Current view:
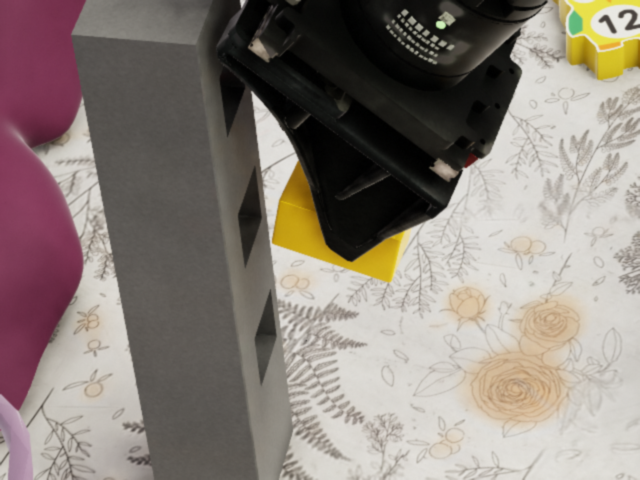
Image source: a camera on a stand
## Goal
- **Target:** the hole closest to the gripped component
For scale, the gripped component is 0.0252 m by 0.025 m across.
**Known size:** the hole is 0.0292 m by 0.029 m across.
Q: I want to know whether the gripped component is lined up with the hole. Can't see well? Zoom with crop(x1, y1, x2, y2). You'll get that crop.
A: crop(160, 40, 440, 320)
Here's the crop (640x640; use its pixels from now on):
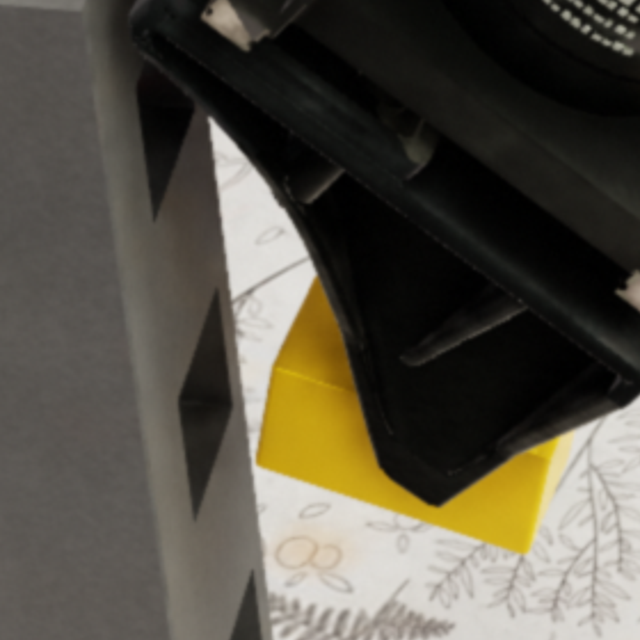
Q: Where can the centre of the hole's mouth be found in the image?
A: [205, 404]
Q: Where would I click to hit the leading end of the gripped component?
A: [284, 368]
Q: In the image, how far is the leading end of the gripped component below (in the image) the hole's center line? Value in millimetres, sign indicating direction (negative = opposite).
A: -7.4
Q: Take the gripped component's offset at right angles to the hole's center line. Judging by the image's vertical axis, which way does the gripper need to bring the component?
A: Down
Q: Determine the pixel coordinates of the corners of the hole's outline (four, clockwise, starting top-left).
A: [217, 284], [232, 407], [194, 524], [177, 400]
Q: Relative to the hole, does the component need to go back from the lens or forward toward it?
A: Forward toward the lens, 3.1 mm.
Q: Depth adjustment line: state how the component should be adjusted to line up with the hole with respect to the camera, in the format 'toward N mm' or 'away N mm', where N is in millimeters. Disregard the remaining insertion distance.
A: toward 3.1 mm
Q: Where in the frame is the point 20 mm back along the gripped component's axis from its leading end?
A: [395, 404]
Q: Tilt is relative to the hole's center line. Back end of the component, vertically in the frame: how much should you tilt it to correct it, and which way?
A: 12.6°, up
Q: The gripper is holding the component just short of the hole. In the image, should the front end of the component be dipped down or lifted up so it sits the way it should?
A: down
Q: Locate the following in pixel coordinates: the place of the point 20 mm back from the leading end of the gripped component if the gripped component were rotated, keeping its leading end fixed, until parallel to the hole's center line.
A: [398, 379]
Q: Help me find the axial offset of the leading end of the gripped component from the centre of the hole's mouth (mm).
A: 12.4
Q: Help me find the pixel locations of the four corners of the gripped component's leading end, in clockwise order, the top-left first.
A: [316, 269], [298, 370], [252, 466], [270, 365]
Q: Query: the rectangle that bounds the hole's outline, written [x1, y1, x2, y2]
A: [177, 284, 232, 524]
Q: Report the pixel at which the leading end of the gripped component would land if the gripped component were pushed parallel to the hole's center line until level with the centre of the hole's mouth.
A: [214, 361]
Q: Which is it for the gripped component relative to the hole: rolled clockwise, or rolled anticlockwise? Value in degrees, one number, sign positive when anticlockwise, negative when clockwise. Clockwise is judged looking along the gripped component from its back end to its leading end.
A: -0.6
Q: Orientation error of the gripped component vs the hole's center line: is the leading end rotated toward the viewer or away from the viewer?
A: Toward
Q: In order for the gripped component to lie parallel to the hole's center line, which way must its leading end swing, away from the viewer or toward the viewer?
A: Away
